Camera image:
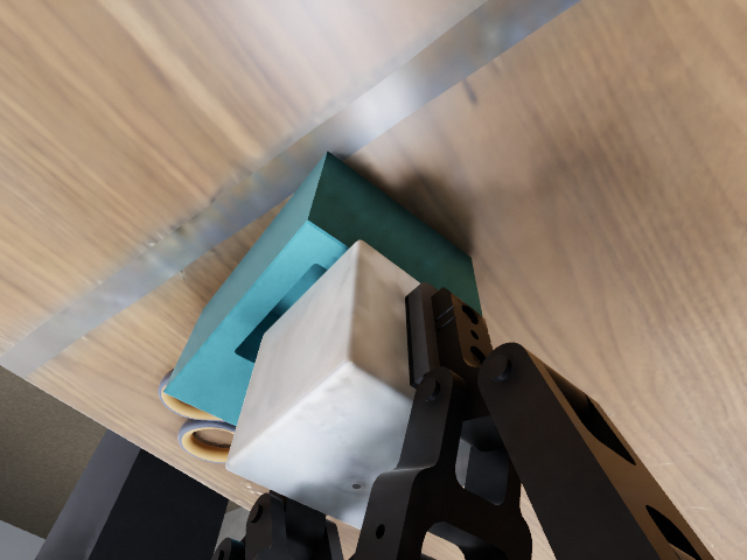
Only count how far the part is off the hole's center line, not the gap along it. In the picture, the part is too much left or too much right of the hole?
Too much right

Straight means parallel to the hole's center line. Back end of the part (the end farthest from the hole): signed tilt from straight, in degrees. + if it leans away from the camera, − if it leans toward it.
-2°

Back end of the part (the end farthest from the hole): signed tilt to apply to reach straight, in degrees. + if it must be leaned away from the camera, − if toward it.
2°

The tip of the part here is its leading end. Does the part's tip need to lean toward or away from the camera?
It needs to lean toward the camera.

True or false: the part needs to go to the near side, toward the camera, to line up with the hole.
False

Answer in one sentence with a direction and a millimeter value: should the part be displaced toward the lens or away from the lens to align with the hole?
It should be displaced 19 mm away from the lens.

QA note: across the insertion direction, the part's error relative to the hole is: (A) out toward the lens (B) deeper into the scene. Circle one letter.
A

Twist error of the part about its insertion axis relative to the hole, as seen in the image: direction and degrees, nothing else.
clockwise 2°

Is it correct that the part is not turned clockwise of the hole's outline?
No
